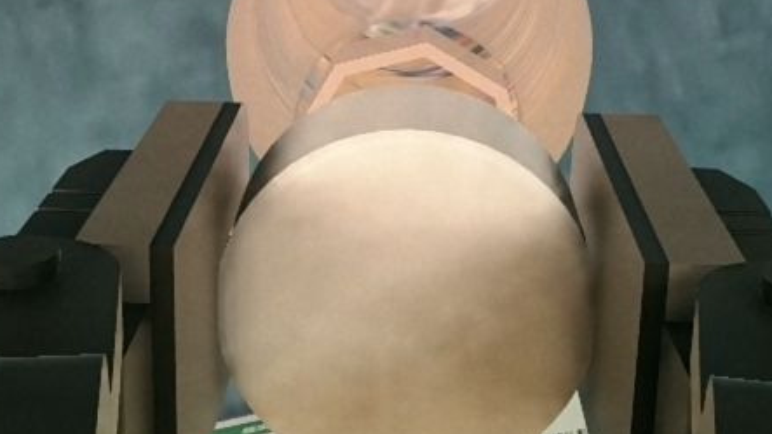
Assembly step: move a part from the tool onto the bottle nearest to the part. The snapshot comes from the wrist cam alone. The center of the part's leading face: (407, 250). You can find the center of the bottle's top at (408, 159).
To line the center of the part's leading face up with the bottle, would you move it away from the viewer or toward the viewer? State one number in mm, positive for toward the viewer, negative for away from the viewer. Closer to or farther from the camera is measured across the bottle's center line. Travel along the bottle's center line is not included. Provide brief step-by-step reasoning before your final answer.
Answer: Leading end at (407, 250), bottle at (408, 159)
Gap along the axis ≈ 24.5 mm
Pushed straight on, it lands at (407, 174)
Its miss has a component of 15.1 px away from the viewer
Scale that way ≈ 9.21 px/mm
Offset = 15.1 / 9.21 = 1.6 mm
=> 1.6

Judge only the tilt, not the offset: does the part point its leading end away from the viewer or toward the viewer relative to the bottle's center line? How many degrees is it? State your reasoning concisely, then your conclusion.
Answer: If it were straight, the part would be seen about 19° from end-on
It's seen about 22° from end-on
Its rear end leans 22 - 19 = 3° away from the viewer, so its leading end points toward the viewer
=> 3° toward

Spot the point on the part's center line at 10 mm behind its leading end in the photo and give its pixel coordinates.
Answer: (406, 297)

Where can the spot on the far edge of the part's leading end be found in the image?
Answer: (406, 406)

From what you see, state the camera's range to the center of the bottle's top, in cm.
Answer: 14.8 cm

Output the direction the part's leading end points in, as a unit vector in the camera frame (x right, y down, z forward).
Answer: [0.03, -0.28, 0.96]

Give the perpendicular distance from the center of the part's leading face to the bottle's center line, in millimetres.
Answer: 1.6
